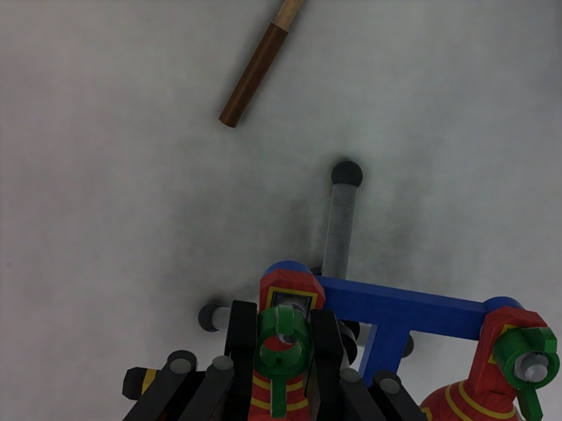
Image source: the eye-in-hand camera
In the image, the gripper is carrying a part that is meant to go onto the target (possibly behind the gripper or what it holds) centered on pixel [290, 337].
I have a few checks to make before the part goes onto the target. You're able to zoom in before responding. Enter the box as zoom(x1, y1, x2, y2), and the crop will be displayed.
zoom(230, 300, 340, 410)
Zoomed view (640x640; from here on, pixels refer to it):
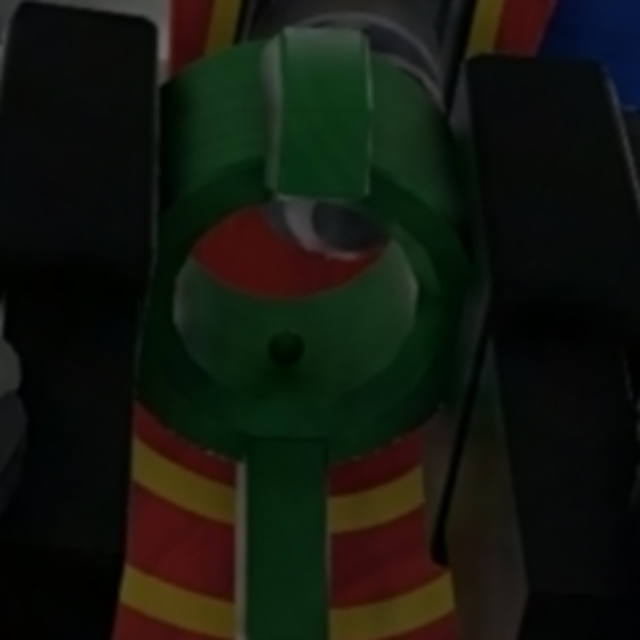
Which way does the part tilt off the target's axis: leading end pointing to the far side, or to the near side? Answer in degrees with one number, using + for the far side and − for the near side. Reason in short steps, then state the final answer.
If it were straight, the part would be seen about 36° from end-on
It's seen about 34° from end-on
Its rear end leans 36 - 34 = 2° to the near side, so its leading end points to the far side
Final answer: 2
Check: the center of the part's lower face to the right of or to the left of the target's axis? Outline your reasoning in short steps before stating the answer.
Leading end at (287, 185), target at (351, 220)
Gap along the axis ≈ 3.4 mm
Pushed straight on, it lands at (285, 146)
Its miss has a component of 61.6 px left
Scale that way ≈ 19.23 px/mm
Offset = 61.6 / 19.23 = 3.2 mm
Final answer: left
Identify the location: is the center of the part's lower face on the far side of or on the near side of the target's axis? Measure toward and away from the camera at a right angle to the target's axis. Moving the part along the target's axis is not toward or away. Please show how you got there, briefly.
Leading end at (287, 185), target at (351, 220)
Gap along the axis ≈ 3.4 mm
Pushed straight on, it lands at (285, 146)
Its miss has a component of 78.3 px to the near side
Scale that way ≈ 15.88 px/mm
Offset = 78.3 / 15.88 = 4.9 mm
Final answer: near side
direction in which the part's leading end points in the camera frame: [-0.04, -0.36, 0.93]
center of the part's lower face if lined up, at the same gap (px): (354, 261)
